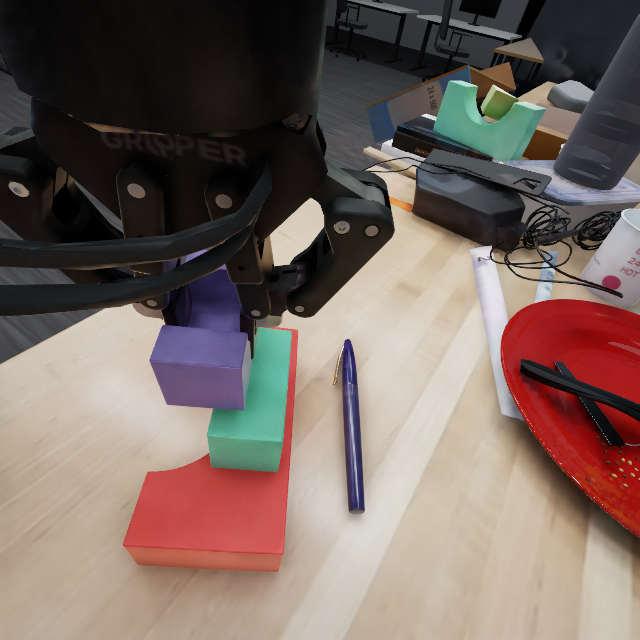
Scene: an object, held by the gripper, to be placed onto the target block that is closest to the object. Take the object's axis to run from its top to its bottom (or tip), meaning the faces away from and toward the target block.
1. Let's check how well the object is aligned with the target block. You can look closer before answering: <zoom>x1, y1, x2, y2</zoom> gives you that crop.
<zoom>90, 210, 370, 490</zoom>
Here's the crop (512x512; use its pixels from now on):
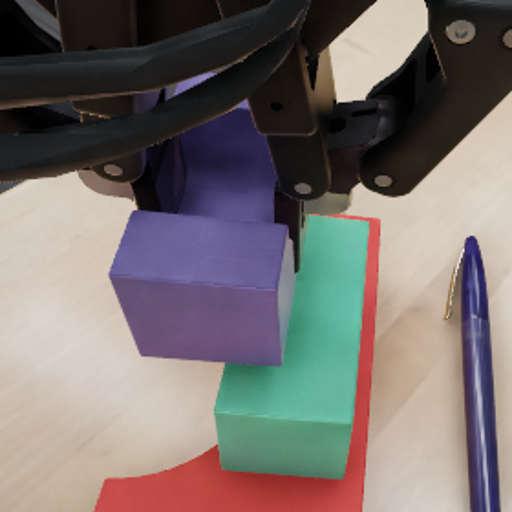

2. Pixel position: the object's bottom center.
(238, 247)

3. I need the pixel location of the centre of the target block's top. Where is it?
(302, 302)

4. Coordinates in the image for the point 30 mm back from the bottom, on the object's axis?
(231, 181)

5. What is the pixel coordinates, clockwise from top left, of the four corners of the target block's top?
(261, 207), (370, 218), (355, 423), (211, 413)

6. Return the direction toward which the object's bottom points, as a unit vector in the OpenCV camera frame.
[-0.14, 0.64, 0.76]

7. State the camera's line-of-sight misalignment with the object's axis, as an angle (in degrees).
36 degrees

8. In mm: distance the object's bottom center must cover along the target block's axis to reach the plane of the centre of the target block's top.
9 mm

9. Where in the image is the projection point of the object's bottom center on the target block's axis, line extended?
(303, 283)

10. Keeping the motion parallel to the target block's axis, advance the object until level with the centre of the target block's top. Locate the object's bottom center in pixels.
(239, 267)

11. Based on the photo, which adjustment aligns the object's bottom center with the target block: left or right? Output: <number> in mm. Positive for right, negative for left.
19

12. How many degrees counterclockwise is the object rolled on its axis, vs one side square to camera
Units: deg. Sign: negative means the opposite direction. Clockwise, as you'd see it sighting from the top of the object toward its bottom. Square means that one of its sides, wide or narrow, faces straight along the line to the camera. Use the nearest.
-15

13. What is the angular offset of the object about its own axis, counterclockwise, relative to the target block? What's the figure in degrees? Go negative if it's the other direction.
0

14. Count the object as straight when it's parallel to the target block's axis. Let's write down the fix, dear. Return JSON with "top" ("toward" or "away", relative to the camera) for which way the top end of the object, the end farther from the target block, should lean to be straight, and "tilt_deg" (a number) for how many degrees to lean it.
{"top": "away", "tilt_deg": 6}

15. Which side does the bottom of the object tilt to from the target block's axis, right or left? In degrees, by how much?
right, 1 degree

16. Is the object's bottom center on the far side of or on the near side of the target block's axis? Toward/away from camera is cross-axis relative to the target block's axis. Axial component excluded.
far side

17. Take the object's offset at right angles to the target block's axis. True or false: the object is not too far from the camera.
False

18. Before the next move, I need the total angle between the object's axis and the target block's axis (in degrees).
6 degrees
